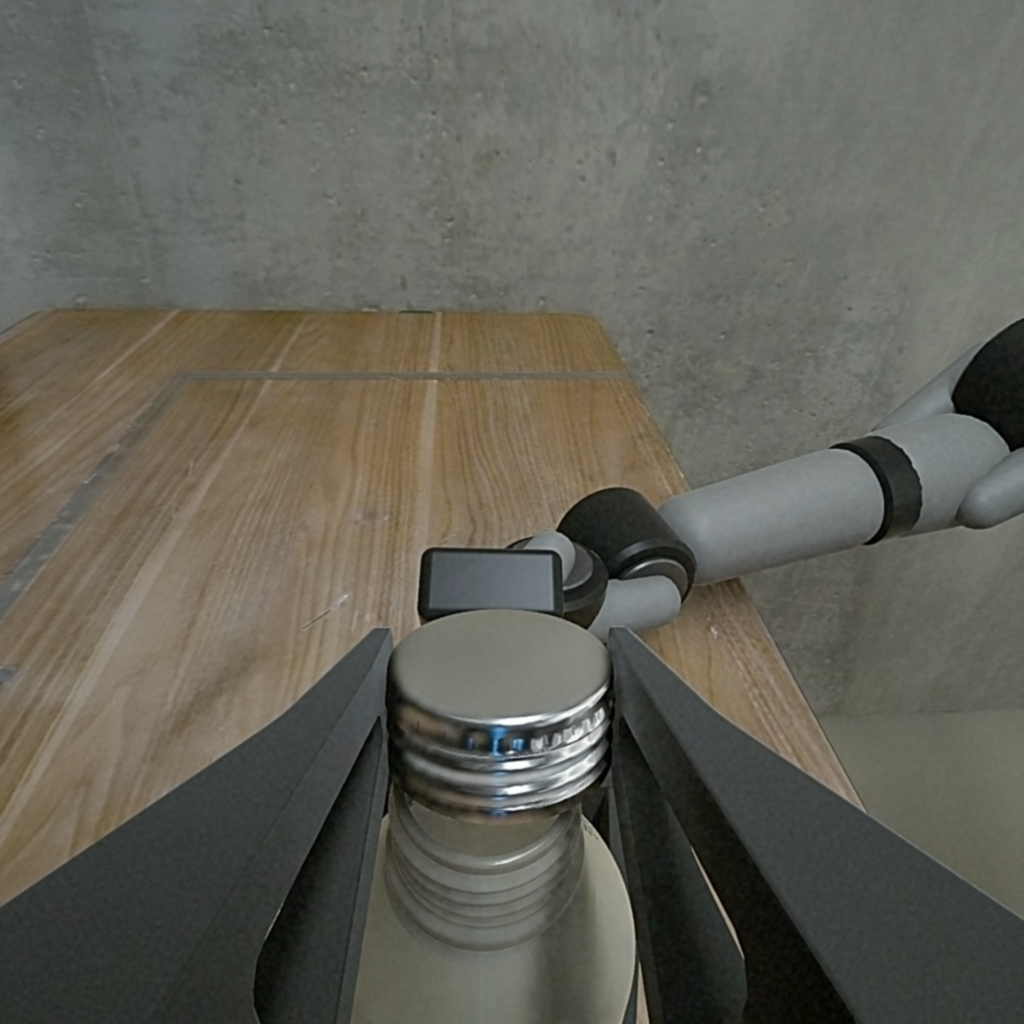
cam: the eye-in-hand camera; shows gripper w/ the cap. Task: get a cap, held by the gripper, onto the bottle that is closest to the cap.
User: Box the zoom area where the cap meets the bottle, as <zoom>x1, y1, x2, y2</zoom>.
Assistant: <zoom>380, 560, 790, 970</zoom>
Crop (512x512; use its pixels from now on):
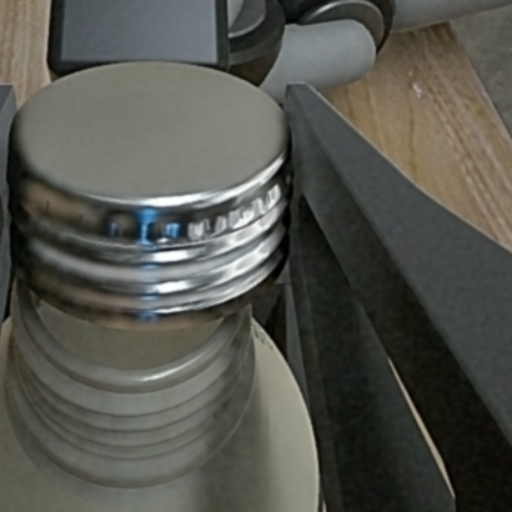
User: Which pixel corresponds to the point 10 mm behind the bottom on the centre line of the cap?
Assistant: (150, 164)
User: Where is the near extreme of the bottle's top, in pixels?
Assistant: (128, 384)
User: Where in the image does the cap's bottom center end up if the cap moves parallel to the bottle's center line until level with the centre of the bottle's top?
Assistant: (148, 260)
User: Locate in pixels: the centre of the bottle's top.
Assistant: (133, 267)
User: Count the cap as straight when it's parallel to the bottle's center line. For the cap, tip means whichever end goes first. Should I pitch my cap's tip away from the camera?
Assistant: Yes.
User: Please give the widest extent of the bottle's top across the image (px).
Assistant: 235 px
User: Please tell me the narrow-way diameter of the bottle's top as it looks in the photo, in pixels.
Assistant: 208 px
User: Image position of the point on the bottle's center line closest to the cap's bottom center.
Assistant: (133, 234)
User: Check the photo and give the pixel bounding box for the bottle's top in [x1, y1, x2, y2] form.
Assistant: [14, 174, 249, 383]
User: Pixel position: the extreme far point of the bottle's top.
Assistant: (136, 174)
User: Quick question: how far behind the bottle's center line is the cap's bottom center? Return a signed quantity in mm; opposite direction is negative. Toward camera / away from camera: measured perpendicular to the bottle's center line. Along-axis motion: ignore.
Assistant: 1.0
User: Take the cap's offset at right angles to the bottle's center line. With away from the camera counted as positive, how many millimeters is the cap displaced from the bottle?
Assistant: 1.0 mm
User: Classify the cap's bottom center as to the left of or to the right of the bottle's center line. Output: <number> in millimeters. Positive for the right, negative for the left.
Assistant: 2.2
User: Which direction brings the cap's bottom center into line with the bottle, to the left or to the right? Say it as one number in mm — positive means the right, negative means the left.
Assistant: -2.2
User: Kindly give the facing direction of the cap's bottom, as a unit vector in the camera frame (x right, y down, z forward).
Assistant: [-0.01, 0.96, 0.29]
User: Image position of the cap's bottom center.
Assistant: (149, 228)
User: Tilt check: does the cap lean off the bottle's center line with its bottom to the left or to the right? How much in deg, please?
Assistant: Right, 1.3°
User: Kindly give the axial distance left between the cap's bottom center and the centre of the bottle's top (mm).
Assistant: 7.4 mm
